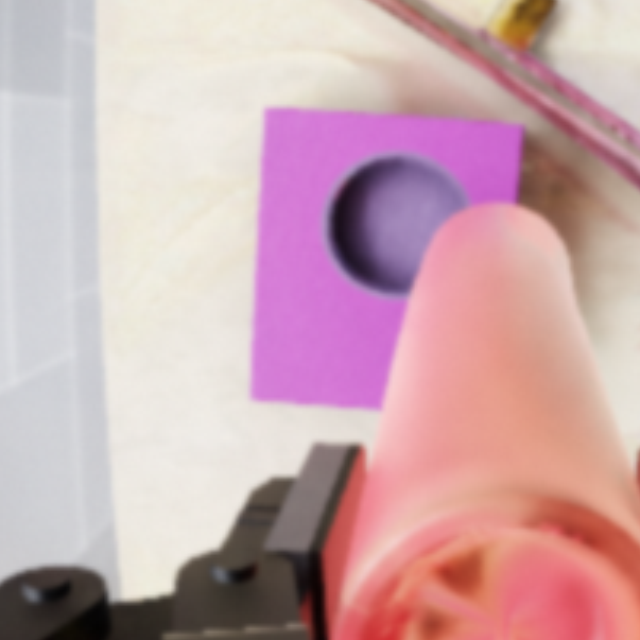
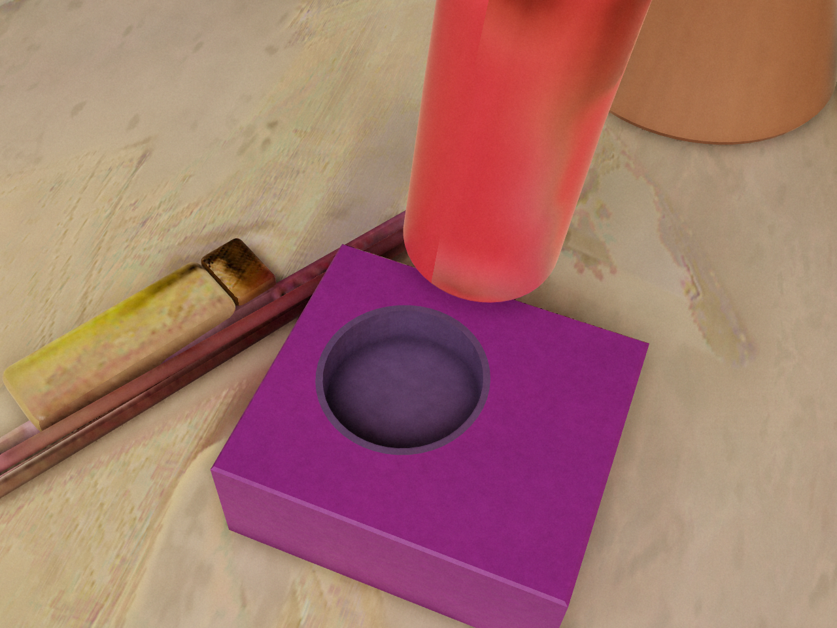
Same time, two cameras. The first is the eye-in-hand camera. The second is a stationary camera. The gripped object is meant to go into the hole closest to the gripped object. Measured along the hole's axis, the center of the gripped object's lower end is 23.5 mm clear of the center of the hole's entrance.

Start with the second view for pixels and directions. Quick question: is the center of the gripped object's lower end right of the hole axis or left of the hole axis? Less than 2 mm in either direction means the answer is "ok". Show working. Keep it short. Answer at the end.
Leading end at (481, 239), hole at (403, 376)
Gap along the axis ≈ 23.5 mm
Pushed straight in, it lands at (474, 301)
Its miss has a component of 64.2 px right
Scale that way ≈ 4.09 px/mm
Offset = 64.2 / 4.09 = 15.7 mm
So: Right
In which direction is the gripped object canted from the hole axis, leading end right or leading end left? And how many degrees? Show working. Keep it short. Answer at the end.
Leading end at (481, 239)
50 mm back along its center line: (524, 75)
If it were straight, that would be at (502, 68)
The difference has a component of 22.3 px right
At about 5.25 px/mm, that's 22.3 / 5.25 = 4.2 mm
Its back end leans asin(4.2 / 50) = 5° that way, so its leading end points left
So: Left, 5°
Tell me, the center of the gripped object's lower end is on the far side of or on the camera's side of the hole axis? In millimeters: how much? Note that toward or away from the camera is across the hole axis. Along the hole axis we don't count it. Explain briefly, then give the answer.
Leading end at (481, 239), hole at (403, 376)
Gap along the axis ≈ 23.5 mm
Pushed straight in, it lands at (474, 301)
Its miss has a component of 80.2 px away from the camera
Scale that way ≈ 3.35 px/mm
Offset = 80.2 / 3.35 = 23.9 mm
So: Far side, 23.9 mm
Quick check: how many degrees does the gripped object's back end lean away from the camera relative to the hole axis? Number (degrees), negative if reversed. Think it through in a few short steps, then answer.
If it were straight, the gripped object would be seen about 41° from end-on
It's seen about 40° from end-on
Its back end leans 41 - 40 = 1° towards the camera, so its leading end points away from the camera
So: -1
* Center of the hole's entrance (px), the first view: (397, 226)
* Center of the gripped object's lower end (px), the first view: (496, 272)
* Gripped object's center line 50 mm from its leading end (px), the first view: (499, 320)
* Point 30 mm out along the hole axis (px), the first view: (389, 235)
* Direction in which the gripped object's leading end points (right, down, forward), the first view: [0.00, -0.30, 0.95]
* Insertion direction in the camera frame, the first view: [0.00, -0.22, 0.98]
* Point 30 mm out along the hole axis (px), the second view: (405, 299)
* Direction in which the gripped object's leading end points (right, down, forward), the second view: [-0.11, 0.56, 0.82]
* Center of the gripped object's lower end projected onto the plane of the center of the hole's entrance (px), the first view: (495, 262)
